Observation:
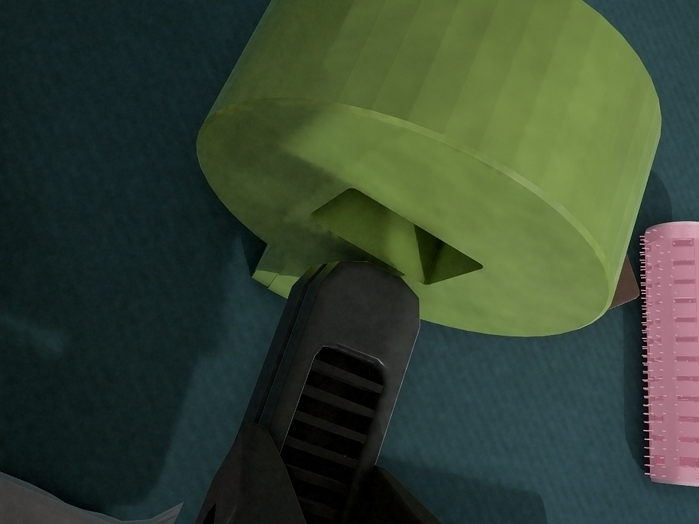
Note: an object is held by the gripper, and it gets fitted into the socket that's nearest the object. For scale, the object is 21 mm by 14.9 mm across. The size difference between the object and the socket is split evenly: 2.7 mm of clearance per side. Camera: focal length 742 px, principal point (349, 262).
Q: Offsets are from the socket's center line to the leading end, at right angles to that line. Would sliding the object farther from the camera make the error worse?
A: Yes
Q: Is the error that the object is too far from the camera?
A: Yes
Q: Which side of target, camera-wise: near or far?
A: Far.
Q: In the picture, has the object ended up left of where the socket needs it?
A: Yes
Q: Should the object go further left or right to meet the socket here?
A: right
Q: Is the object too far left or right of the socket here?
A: left
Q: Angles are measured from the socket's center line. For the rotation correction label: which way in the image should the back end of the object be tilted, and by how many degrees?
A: Left, 4°
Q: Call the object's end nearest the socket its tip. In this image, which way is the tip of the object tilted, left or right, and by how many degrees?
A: Left, 4 degrees
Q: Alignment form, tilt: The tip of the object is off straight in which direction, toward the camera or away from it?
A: The tip is off straight by 7° toward the camera.
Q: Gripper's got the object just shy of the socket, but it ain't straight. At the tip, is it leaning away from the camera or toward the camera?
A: Toward
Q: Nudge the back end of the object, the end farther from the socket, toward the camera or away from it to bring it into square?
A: Toward the camera
